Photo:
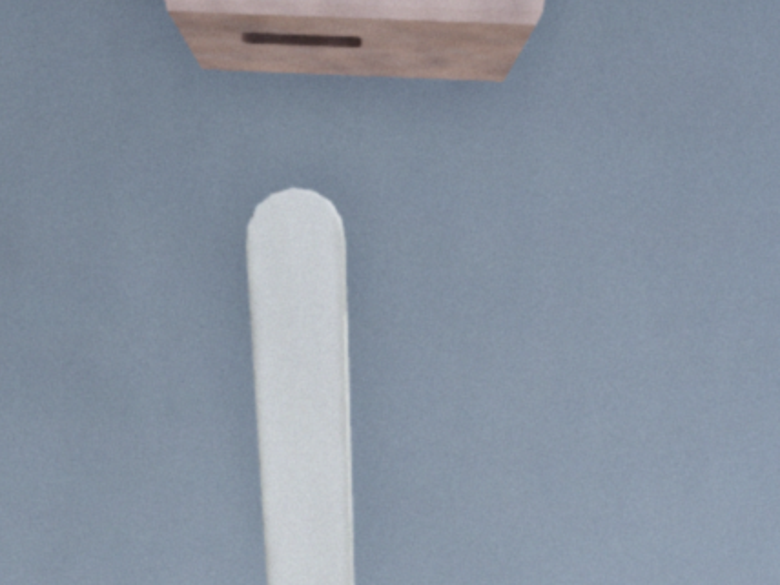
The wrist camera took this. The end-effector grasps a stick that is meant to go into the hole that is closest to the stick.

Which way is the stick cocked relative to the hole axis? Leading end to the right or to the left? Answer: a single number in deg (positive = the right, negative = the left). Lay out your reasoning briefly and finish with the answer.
Leading end at (292, 189)
20 mm back along its center line: (306, 502)
If it were straight, that would be at (280, 502)
The difference has a component of 26.3 px to the right
At about 13.87 px/mm, that's 26.3 / 13.87 = 1.9 mm
Its tail end leans asin(1.9 / 20) = 5° that way, so its leading end points to the left
So: -5
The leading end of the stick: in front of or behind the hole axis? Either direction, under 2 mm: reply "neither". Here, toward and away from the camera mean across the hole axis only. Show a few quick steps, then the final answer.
Leading end at (292, 189), hole at (300, 40)
Gap along the axis ≈ 8.1 mm
Pushed straight in, it lands at (298, 38)
Its miss has a component of 1.9 px toward the viewer
Scale that way ≈ 4.8 px/mm
Offset = 1.9 / 4.8 = 0.4 mm
So: neither
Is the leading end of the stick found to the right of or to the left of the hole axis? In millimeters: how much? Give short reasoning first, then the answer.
Leading end at (292, 189), hole at (300, 40)
Gap along the axis ≈ 8.1 mm
Pushed straight in, it lands at (298, 38)
Its miss has a component of 2.1 px to the left
Scale that way ≈ 16.39 px/mm
Offset = 2.1 / 16.39 = 0.1 mm
So: Left, 0.1 mm
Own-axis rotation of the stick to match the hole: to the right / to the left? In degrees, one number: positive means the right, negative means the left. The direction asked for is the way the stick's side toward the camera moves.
+9
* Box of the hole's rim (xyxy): [238, 32, 361, 47]
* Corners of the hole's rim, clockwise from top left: (238, 32), (361, 37), (361, 47), (242, 43)
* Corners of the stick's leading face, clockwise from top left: (248, 191), (334, 184), (337, 186), (253, 193)
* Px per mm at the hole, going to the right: 16.3
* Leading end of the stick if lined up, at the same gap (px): (294, 190)
